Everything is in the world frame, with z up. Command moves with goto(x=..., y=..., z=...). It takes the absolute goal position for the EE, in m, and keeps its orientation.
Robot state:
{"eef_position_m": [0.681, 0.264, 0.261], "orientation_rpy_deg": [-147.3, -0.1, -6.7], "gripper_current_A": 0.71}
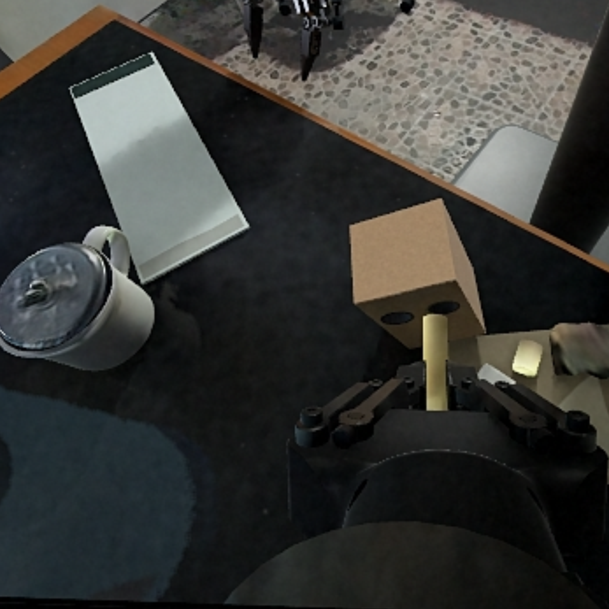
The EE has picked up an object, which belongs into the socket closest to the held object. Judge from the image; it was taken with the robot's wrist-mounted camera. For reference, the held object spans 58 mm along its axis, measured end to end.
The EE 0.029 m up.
goto(x=0.681, y=0.264, z=0.290)

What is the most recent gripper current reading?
0.71 A
